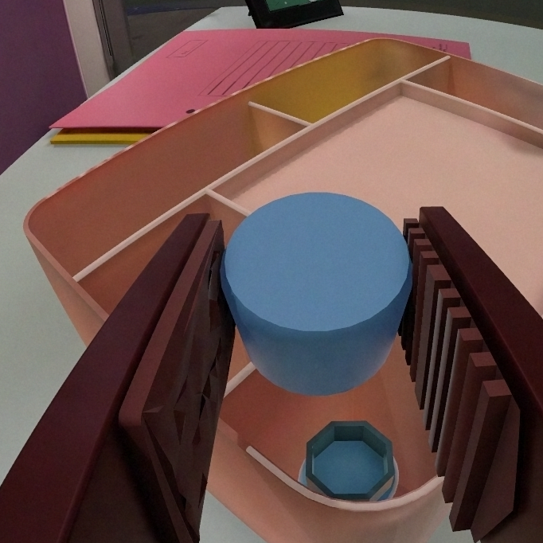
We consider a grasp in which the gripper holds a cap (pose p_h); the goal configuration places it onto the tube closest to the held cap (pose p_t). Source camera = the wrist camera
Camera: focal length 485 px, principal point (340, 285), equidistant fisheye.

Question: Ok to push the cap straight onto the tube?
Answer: No. Swing the cap's top 5.9° away from the camera, pivoting on its bottom. Shift the cap 5.7 mm right and 9.1 mm towards the camera. Then slide it straight on.

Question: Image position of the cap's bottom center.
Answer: (318, 333)

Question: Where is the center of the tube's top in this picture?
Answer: (349, 458)

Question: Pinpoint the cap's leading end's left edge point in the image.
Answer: (246, 333)

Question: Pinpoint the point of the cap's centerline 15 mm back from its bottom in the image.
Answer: (317, 279)

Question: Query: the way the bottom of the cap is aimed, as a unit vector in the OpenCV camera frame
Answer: [-0.02, 0.62, 0.79]

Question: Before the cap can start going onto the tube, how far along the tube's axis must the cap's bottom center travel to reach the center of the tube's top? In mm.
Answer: 33.9 mm

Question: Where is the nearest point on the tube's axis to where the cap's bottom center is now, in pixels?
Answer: (353, 376)

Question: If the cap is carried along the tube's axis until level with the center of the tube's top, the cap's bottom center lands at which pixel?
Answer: (323, 423)

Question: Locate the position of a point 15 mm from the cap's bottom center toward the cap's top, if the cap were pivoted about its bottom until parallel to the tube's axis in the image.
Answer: (315, 272)
